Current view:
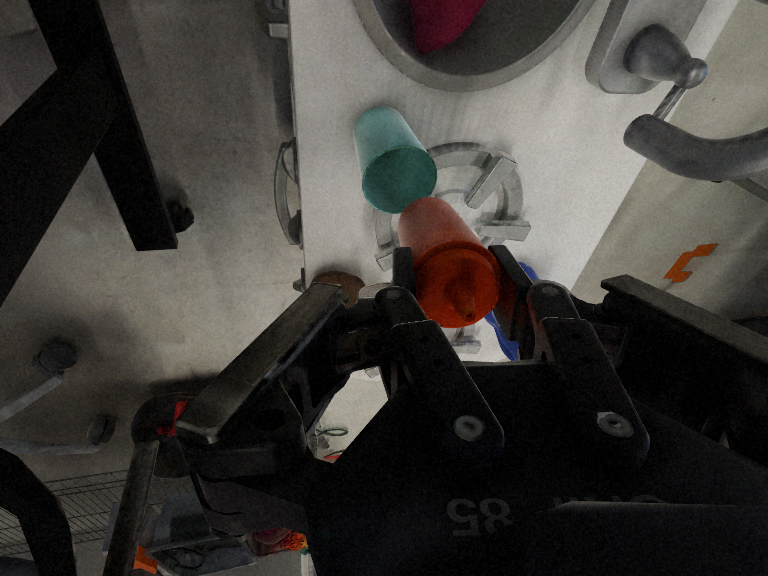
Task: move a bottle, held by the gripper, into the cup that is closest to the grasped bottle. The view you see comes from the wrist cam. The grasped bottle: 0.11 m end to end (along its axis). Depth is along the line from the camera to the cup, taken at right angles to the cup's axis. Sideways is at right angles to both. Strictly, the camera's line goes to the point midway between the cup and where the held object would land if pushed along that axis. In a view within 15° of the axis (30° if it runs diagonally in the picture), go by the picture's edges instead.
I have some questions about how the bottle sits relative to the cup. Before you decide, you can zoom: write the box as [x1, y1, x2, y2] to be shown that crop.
[230, 110, 650, 530]
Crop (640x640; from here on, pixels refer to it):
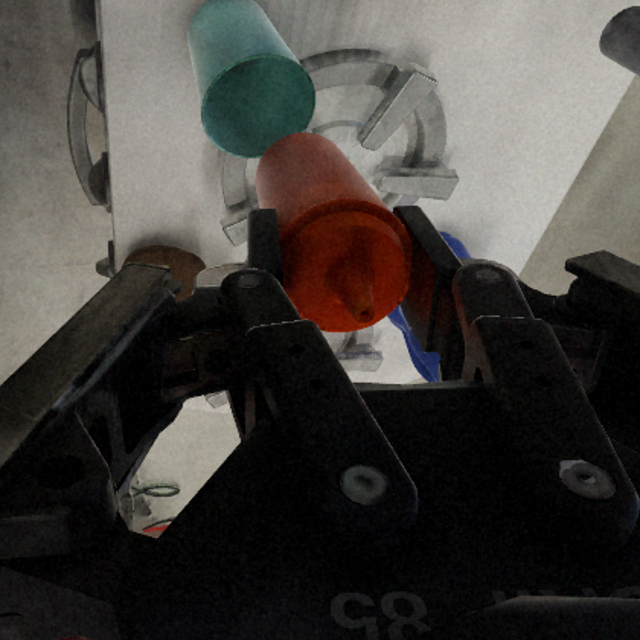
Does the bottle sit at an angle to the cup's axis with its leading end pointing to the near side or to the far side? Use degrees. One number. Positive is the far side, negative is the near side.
24
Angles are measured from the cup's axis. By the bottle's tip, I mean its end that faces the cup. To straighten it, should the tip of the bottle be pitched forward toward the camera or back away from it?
The tip should be pitched forward toward the camera.
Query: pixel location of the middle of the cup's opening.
(259, 110)
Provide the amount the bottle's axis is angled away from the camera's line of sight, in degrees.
17
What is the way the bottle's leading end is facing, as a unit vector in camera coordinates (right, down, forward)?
[-0.02, -0.40, 0.92]
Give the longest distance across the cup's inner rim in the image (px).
112
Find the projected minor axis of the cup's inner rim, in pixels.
94
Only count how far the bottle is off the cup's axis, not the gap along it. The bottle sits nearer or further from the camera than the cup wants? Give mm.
Further, 5.7 mm.
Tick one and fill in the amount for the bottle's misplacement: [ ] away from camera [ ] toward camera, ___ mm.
Away from camera, 5.7 mm
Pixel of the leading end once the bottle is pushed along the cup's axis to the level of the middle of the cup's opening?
(274, 116)
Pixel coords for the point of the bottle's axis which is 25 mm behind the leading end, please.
(310, 198)
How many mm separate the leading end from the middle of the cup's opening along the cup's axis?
41.5 mm
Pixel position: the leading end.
(301, 178)
